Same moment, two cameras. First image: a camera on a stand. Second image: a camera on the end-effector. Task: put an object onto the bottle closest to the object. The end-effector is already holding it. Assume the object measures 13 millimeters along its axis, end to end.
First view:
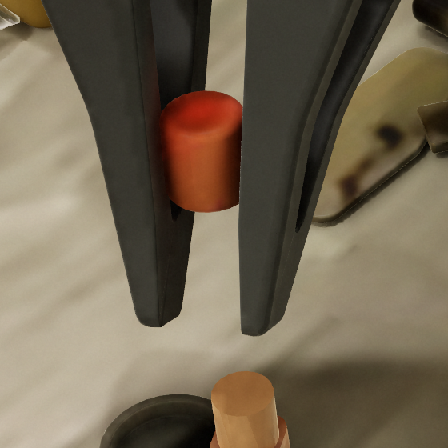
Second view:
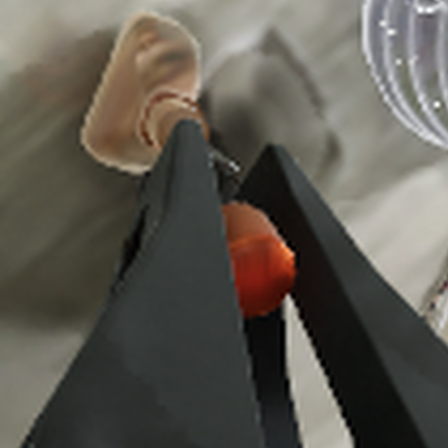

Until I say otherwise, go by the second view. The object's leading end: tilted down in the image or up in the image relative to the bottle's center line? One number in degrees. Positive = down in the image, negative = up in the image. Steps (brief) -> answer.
Leading end at [230, 241]
10 mm back along its center line: [247, 269]
If it were straight, that would be at [249, 264]
The difference has a component of 4.9 px down in the image
At about 7.06 px/mm, that's 4.9 / 7.06 = 0.7 mm
Its tail end leans asin(0.7 / 10) = 4° that way, so its leading end points up in the image
Answer: -4
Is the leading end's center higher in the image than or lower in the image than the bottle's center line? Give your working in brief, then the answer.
Leading end at [230, 241], bottle at [181, 133]
Gap along the axis ≈ 32.0 mm
Pushed straight on, it lands at [183, 185]
Its miss has a component of 52.5 px down in the image
Scale that way ≈ 5.54 px/mm
Offset = 52.5 / 5.54 = 9.5 mm
Answer: lower
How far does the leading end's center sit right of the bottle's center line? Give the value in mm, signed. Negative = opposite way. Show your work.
Leading end at [230, 241], bottle at [181, 133]
Gap along the axis ≈ 32.0 mm
Pushed straight on, it lands at [183, 185]
Its miss has a component of 1.7 px right
Scale that way ≈ 5.57 px/mm
Offset = 1.7 / 5.57 = 0.3 mm
Answer: 0.3
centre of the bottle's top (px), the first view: [242, 393]
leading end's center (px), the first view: [210, 189]
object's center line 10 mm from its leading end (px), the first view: [203, 131]
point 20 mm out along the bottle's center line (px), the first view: [228, 295]
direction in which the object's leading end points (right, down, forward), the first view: [0.04, 0.76, 0.65]
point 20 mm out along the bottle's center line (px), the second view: [208, 158]
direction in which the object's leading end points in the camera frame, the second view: [-0.20, -0.30, 0.93]
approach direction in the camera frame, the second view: [-0.22, -0.23, 0.95]
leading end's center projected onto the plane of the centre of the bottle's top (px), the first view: [233, 349]
